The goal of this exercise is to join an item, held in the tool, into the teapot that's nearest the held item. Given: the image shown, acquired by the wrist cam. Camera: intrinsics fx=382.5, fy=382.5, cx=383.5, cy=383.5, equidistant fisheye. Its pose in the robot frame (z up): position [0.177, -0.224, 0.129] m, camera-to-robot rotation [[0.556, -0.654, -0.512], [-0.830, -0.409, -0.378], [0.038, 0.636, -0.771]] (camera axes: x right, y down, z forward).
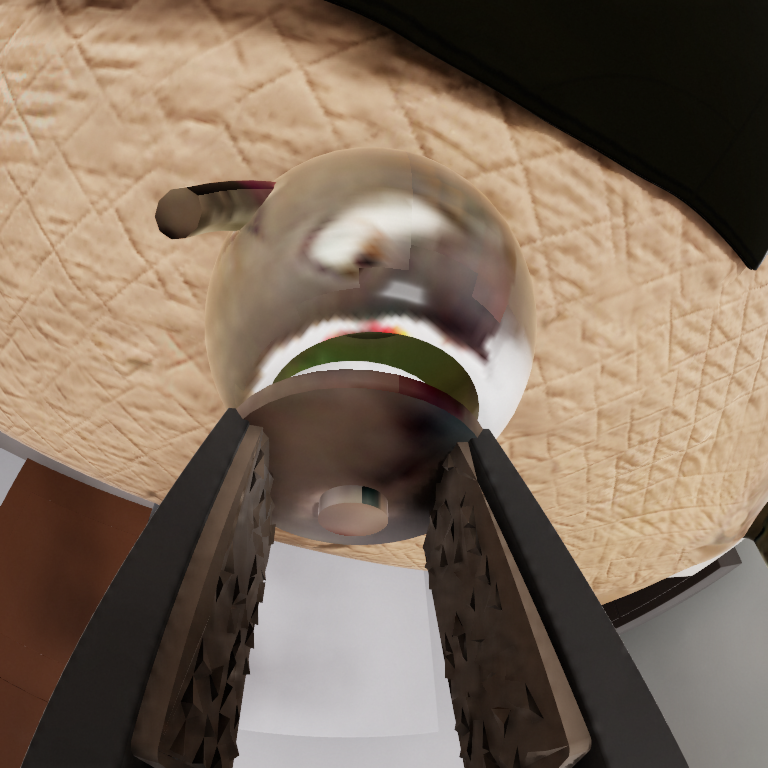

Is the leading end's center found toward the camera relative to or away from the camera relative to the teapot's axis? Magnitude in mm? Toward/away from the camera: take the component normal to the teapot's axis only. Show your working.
Leading end at (355, 437), teapot at (372, 423)
Gap along the axis ≈ 1.6 mm
Pushed straight in, it lands at (355, 431)
Its miss has a component of 7.3 px away from the camera
Scale that way ≈ 3.74 px/mm
Offset = 7.3 / 3.74 = 2.0 mm
So: Away, 2.0 mm
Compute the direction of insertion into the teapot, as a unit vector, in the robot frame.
[0.00, 0.00, -1.00]
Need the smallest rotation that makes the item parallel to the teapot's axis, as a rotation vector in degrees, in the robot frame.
[0, 1, 0]
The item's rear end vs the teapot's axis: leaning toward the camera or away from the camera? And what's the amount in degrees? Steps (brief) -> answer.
If it were straight, the item would be seen about 48° from end-on
It's seen about 49° from end-on
Its rear end leans 49 - 48 = 1° away from the camera, so its leading end points toward the camera
So: Away, 1 degree
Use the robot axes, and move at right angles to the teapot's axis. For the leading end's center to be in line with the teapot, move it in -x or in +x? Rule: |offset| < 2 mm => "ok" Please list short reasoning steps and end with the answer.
Move right ≈ 3.2 mm, along [0.53, -0.85, 0.00]
Move away from the camera ≈ -1.9 mm, along [-0.85, -0.53, 0.00]
x: 3.2 × 0.53 + -1.9 × -0.85 = 3.3 mm
So: +x
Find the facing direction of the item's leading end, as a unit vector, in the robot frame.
[0.02, 0.00, -1.00]
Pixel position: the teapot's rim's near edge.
(375, 331)
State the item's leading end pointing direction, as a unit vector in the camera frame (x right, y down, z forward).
[-0.02, -0.65, 0.76]
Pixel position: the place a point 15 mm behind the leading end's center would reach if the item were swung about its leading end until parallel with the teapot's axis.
(354, 506)
